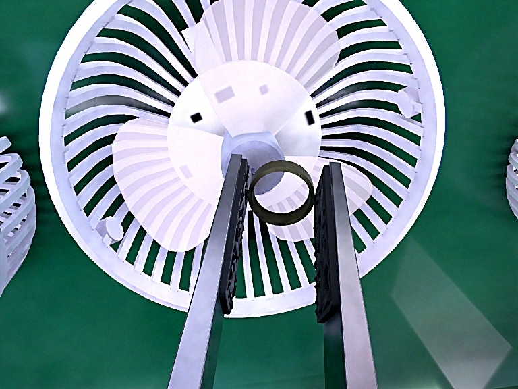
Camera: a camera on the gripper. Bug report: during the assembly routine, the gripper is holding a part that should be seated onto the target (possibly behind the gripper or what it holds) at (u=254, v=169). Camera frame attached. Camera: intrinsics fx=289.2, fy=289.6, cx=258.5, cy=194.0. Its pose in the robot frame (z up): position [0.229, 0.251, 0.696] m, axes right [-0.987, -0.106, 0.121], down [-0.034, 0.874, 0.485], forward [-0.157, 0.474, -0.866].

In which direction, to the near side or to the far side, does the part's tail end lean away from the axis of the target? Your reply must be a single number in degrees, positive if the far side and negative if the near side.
-4
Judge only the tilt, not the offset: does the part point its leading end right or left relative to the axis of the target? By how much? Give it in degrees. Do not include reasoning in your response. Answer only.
right, 11 degrees
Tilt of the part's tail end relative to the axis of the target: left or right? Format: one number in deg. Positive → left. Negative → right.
11
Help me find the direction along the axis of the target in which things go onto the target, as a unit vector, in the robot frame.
[0.00, 0.00, -1.00]
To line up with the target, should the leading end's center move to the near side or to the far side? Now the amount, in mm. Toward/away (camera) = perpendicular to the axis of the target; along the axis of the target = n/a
near side, 9.1 mm
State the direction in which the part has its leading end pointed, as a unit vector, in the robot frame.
[-0.20, -0.01, -0.98]
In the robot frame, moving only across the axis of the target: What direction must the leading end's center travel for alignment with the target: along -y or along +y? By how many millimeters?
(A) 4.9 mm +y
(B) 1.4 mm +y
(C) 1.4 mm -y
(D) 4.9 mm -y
D
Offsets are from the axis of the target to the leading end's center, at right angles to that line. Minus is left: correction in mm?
-8.7 mm
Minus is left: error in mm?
8.7 mm
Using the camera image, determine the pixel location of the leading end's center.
(281, 189)
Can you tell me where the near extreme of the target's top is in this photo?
(244, 140)
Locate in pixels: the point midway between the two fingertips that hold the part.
(282, 179)
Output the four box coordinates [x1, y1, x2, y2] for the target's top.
[223, 138, 284, 196]
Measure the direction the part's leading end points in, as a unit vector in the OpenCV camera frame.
[0.08, -0.48, 0.87]
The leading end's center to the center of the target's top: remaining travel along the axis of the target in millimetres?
10.2 mm
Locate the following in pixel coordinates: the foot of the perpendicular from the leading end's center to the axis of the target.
(256, 178)
